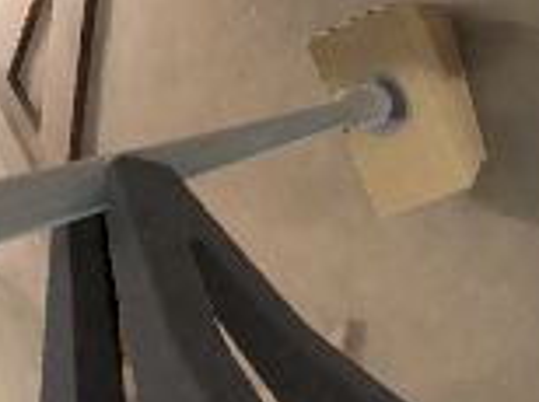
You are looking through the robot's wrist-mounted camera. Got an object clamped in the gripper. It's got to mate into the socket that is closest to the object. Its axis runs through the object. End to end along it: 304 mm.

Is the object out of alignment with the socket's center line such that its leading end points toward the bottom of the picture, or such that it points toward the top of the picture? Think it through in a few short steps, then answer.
Leading end at [373, 103]
50 mm back along its center line: [337, 109]
If it were straight, that would be at [342, 120]
The difference has a component of 10.9 px toward the top of the picture
At about 3.24 px/mm, that's 10.9 / 3.24 = 3.4 mm
Its rear end leans asin(3.4 / 50) = 4° that way, so its leading end points toward the bottom of the picture
So: Down
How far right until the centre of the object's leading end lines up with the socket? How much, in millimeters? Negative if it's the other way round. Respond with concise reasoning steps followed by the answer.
Leading end at [373, 103], socket at [381, 104]
Gap along the axis ≈ 4.9 mm
Pushed straight in, it lands at [375, 101]
Its miss has a component of 5.3 px left
Scale that way ≈ 2.68 px/mm
Offset = 5.3 / 2.68 = 2.0 mm
So: 2.0
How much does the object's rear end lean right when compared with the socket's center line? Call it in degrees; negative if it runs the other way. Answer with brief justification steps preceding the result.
Leading end at [373, 103]
50 mm back along its center line: [337, 109]
If it were straight, that would be at [342, 120]
The difference has a component of 5.0 px left
At about 3.2 px/mm, that's 5.0 / 3.2 = 1.6 mm
Its rear end leans asin(1.6 / 50) = 2° that way, so its leading end points right
So: -2
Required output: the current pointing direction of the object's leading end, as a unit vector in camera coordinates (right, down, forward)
[0.35, 0.08, 0.93]
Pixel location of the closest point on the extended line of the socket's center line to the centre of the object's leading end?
[378, 106]
